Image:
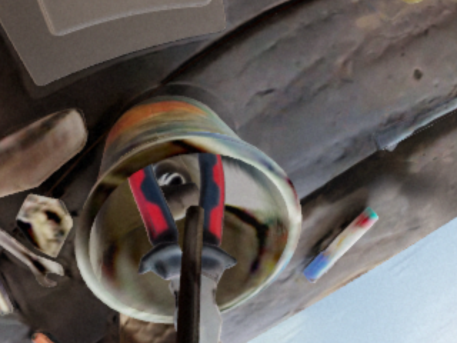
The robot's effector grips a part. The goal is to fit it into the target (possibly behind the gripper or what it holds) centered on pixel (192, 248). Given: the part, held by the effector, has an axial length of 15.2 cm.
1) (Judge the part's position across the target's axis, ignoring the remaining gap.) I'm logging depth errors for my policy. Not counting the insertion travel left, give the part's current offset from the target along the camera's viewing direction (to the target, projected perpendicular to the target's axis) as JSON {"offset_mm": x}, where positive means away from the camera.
{"offset_mm": -22}
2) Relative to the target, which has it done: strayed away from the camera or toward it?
toward
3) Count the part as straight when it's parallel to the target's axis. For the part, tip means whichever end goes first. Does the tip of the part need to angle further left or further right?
Further left
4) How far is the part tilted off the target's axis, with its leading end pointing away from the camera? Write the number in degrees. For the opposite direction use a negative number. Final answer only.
-10
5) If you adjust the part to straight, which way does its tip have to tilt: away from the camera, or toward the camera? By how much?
Away from the camera, 10 degrees
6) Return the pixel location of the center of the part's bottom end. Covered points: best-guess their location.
[195, 211]
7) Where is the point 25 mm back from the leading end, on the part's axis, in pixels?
[193, 258]
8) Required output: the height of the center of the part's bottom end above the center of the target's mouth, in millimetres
4 mm
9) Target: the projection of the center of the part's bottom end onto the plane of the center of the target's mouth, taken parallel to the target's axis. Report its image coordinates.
[193, 207]
